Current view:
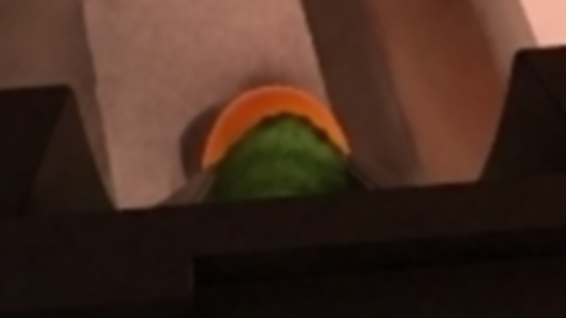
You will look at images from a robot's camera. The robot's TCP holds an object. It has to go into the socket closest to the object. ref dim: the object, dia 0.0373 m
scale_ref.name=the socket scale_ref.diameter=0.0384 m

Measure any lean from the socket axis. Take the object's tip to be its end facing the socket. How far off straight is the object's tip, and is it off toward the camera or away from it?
5°, away from the camera
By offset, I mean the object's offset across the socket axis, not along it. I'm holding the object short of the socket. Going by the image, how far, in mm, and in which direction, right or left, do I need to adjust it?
10.1 mm, left
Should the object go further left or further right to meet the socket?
left
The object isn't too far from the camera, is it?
No, it isn't.
